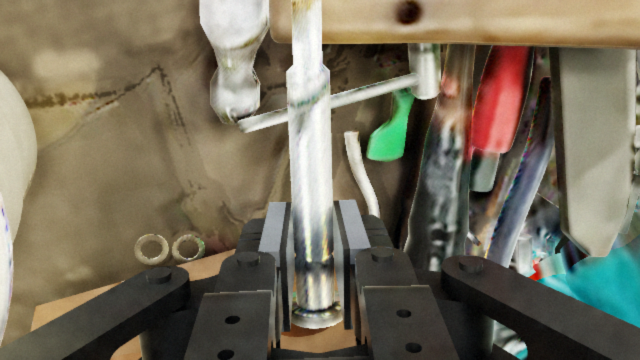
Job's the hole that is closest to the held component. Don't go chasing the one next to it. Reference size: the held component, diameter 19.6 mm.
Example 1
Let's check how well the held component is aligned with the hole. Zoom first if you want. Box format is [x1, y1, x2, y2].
[170, 50, 480, 360]
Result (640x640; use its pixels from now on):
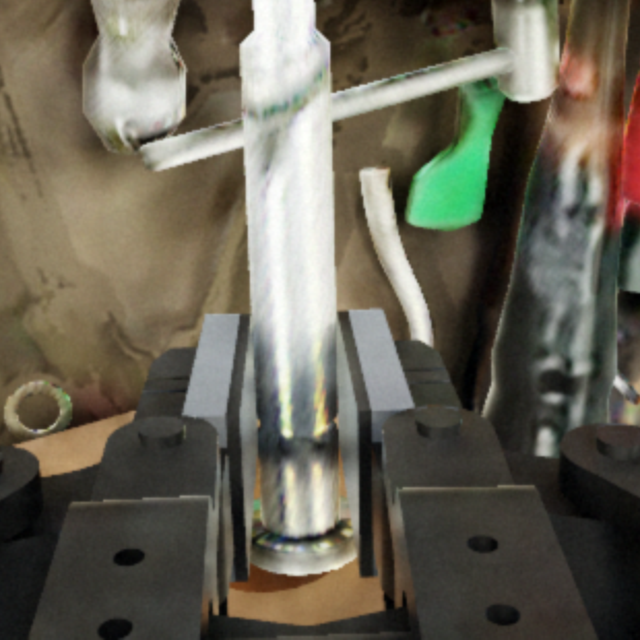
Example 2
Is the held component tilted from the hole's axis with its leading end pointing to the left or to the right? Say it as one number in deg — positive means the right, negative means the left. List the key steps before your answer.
Leading end at (301, 544)
50 mm back along its center line: (290, 227)
If it were straight, that would be at (255, 233)
The difference has a component of 35.8 px to the right
At about 7.19 px/mm, that's 35.8 / 7.19 = 5.0 mm
Its tail end leans asin(5.0 / 50) = 6° that way, so its leading end points to the left
So: -6
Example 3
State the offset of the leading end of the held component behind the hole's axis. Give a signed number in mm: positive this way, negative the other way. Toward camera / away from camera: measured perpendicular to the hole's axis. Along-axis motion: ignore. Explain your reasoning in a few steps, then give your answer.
Leading end at (301, 544), hole at (276, 545)
Gap along the axis ≈ 1.5 mm
Pushed straight in, it lands at (302, 553)
Its miss has a component of 11.5 px toward the viewer
Scale that way ≈ 3.61 px/mm
Offset = 11.5 / 3.61 = 3.2 mm
So: -3.2
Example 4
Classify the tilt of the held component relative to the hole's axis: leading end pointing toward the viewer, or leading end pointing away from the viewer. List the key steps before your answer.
If it were straight, the held component would be seen about 57° from end-on
It's seen about 59° from end-on
Its tail end leans 59 - 57 = 2° away from the viewer, so its leading end points toward the viewer
So: Toward
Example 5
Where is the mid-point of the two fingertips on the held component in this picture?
(297, 392)
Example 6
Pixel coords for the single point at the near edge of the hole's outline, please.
(282, 591)
